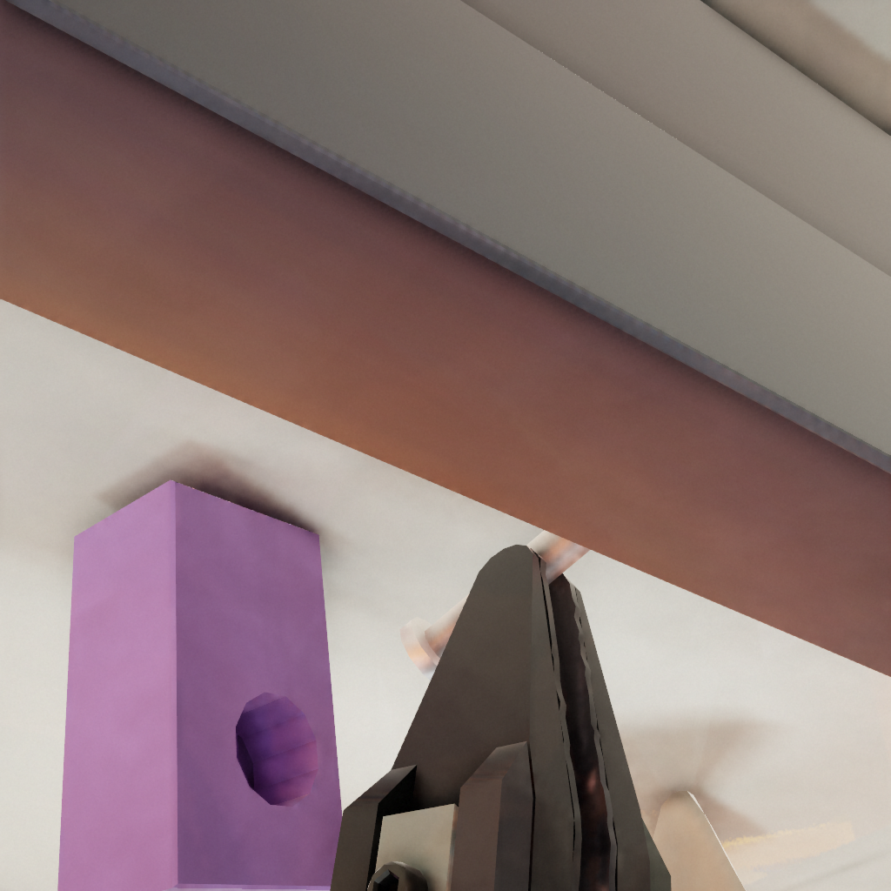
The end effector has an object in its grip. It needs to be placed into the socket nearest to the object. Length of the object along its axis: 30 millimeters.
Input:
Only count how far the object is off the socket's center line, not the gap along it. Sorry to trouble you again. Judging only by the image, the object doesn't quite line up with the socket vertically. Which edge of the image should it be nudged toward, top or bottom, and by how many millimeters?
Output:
Bottom, 4 mm

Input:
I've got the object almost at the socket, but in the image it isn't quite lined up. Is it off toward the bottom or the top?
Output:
top

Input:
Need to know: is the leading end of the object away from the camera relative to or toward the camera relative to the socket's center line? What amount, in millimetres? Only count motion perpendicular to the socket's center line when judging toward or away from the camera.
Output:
0 mm

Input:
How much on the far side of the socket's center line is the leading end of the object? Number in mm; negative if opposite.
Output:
0

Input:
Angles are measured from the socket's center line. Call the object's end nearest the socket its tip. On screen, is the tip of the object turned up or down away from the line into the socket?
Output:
down

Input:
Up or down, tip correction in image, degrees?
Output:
Up 18°

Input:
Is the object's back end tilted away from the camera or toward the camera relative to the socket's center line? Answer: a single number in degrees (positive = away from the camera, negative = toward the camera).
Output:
14

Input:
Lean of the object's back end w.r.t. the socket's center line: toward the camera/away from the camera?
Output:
Away

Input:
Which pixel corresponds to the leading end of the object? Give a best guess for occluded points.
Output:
(426, 657)

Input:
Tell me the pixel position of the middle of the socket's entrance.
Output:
(278, 748)

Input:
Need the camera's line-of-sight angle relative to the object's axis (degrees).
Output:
71°

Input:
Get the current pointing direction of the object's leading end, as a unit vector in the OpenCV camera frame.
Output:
[-0.74, 0.65, 0.19]

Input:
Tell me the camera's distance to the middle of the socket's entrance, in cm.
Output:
15.1 cm

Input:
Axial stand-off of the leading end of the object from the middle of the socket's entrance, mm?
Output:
28 mm

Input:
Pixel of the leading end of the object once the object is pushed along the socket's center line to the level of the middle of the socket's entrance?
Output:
(270, 719)

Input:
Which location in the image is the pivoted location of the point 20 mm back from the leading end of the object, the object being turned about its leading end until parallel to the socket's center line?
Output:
(557, 606)
